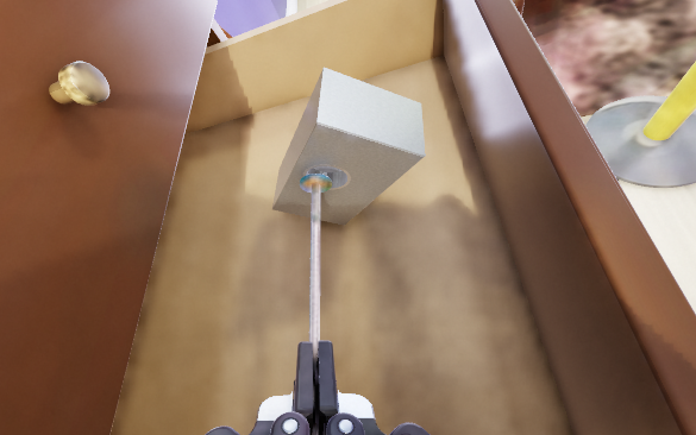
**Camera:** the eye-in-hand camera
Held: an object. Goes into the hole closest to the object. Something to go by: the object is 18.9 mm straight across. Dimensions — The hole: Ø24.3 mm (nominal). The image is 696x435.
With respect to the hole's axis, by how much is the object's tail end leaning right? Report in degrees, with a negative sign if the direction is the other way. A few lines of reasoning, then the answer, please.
Leading end at [315, 182]
50 mm back along its center line: [315, 267]
If it were straight, that would be at [306, 267]
The difference has a component of 8.7 px right
At about 2.0 px/mm, that's 8.7 / 2.0 = 4.4 mm
Its tail end leans asin(4.4 / 50) = 5° that way, so its leading end points left
Answer: 5
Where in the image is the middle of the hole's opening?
[326, 177]
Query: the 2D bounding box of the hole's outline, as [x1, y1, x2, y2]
[306, 166, 347, 188]
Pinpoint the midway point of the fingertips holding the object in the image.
[314, 359]
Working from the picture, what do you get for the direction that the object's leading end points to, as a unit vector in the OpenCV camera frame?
[-0.01, -0.88, 0.47]
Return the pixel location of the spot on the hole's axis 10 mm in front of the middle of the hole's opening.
[325, 192]
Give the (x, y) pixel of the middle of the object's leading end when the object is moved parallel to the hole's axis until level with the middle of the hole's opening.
[316, 177]
